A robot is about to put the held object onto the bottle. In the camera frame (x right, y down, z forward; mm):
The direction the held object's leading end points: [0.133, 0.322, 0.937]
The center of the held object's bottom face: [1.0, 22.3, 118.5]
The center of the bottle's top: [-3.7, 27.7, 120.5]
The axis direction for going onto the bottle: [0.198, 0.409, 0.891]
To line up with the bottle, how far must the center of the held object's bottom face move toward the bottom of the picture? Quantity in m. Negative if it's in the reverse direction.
0.0041
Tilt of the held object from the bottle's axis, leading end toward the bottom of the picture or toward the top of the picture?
Up
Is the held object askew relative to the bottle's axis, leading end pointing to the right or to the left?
Left
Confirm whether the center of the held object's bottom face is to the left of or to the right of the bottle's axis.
Right
